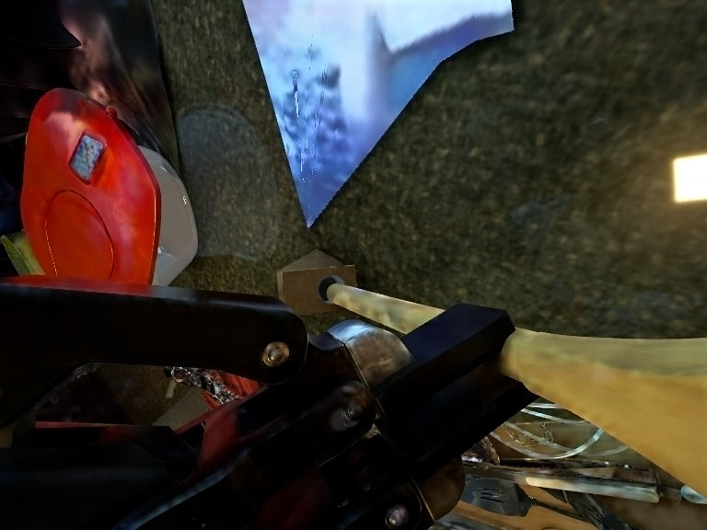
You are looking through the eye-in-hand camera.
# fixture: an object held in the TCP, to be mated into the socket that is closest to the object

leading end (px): x=335, y=293
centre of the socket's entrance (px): x=332, y=289
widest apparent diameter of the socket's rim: 28 px
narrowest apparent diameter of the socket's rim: 27 px
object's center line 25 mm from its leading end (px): x=345, y=296
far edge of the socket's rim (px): x=345, y=292
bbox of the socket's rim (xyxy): [318, 275, 345, 303]
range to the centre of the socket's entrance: 26.7 cm
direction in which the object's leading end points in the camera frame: [-0.29, -0.01, 0.96]
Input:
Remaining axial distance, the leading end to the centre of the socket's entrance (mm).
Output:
Hard to tell when looking along the axis: roughly 0 to 18 mm. A look from the side would help.
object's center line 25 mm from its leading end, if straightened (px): x=346, y=295
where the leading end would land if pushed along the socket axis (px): x=334, y=292
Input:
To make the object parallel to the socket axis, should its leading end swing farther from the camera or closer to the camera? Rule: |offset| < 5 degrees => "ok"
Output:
ok
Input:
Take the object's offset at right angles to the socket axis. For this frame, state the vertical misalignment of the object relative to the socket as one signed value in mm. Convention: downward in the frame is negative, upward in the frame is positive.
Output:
-1.8 mm
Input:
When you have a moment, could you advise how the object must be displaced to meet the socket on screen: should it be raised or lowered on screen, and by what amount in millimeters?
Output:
Raised, 1.8 mm
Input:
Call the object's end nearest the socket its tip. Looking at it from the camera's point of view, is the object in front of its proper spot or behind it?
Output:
behind
